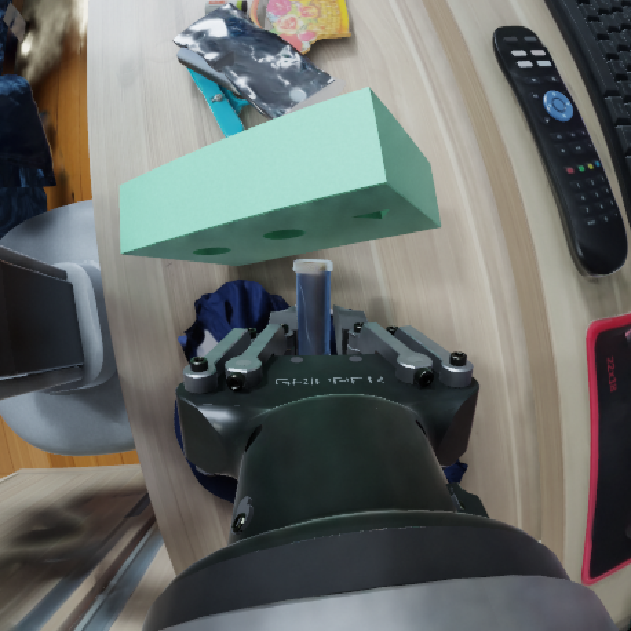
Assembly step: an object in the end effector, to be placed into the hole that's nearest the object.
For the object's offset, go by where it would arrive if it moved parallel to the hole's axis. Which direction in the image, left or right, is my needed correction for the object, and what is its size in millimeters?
Left, 13.7 mm
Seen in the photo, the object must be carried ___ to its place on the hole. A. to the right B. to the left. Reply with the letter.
B
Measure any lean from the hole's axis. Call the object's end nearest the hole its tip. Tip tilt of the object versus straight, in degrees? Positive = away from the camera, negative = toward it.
-12.1°
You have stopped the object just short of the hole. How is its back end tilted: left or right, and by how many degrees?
Left, 6.8°
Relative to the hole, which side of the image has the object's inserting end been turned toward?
Right
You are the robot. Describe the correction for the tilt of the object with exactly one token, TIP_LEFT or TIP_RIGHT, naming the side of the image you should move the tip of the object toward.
TIP_LEFT
